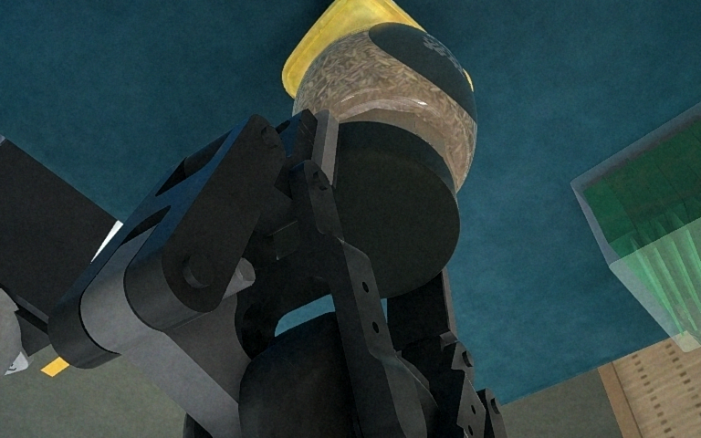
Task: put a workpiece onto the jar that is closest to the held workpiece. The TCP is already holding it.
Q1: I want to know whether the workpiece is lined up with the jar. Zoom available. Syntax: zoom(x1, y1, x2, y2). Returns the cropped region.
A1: zoom(180, 10, 520, 350)
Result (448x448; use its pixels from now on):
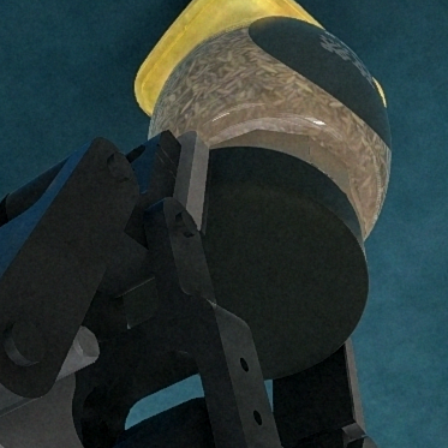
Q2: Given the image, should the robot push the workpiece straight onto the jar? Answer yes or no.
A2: No. Move the workpiece 7.2 mm right and 9.0 mm away from the camera. Then slide it straight on.
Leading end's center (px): [242, 248]
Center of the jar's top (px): [268, 241]
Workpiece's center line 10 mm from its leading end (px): [241, 271]
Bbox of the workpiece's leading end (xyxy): [125, 143, 361, 335]
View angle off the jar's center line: 35°
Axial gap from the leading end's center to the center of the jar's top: 16.9 mm
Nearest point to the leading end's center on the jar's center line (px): [268, 276]
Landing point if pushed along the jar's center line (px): [244, 214]
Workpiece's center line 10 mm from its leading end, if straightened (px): [241, 271]
